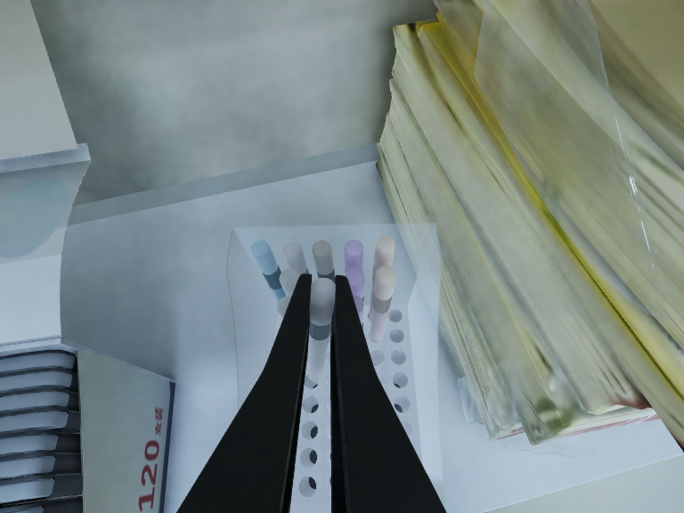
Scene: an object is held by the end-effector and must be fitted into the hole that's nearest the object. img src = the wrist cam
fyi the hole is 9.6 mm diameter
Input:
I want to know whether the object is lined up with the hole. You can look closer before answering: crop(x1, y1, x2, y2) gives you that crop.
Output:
crop(280, 330, 380, 430)
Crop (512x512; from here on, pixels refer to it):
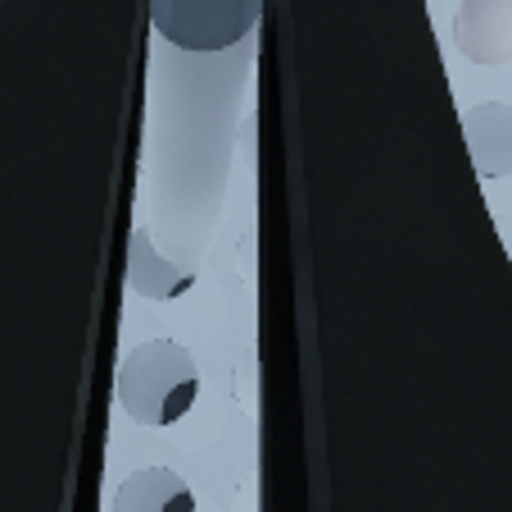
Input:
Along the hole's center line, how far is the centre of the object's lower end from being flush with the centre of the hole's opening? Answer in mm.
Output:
Hard to tell from nearly end-on: probably 0 to 9 mm. A side view would help.
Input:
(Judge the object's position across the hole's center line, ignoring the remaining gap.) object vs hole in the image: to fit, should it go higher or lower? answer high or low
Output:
low
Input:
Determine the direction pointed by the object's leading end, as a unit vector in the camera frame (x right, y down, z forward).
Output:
[-0.08, 0.47, 0.88]
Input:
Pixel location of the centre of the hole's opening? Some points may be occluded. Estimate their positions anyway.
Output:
[161, 258]
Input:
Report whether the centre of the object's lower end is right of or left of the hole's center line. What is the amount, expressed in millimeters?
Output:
3 mm right
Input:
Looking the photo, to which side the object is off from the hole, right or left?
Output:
Right
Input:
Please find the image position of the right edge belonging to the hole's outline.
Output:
[201, 257]
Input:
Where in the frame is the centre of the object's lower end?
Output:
[182, 229]
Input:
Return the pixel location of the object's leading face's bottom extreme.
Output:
[181, 267]
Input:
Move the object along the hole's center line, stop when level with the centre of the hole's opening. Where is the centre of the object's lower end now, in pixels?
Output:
[184, 232]
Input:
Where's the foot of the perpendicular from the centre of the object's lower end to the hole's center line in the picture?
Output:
[159, 255]
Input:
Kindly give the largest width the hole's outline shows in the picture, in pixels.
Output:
85
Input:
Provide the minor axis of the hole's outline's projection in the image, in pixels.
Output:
78
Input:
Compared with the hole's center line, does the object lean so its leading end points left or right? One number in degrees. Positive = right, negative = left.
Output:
-7
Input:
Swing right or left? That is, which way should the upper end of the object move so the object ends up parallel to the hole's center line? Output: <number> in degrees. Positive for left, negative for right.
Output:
7
